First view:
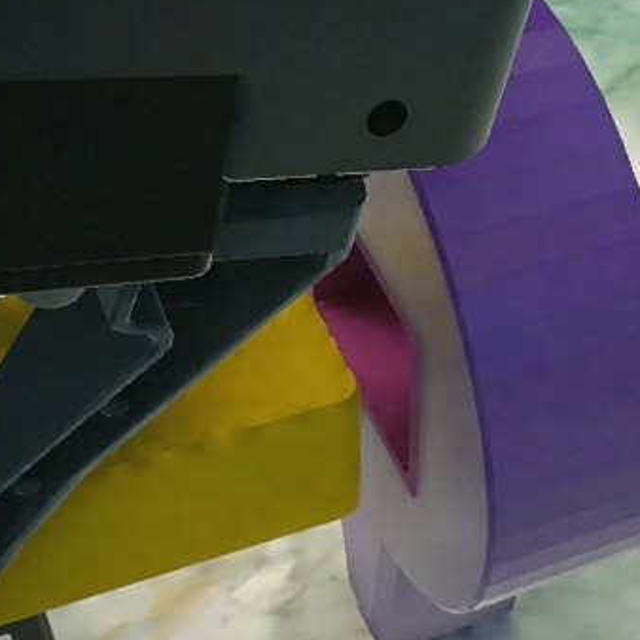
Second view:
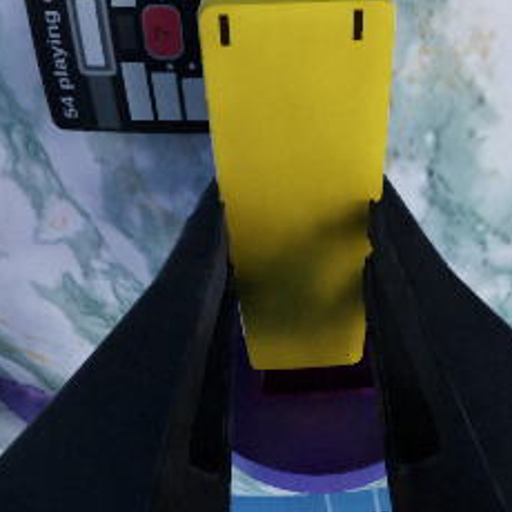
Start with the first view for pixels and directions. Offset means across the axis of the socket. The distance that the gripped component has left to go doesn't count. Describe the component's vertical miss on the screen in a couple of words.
Too far down
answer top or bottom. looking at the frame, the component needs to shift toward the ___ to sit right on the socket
top
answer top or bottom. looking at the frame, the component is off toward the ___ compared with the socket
bottom
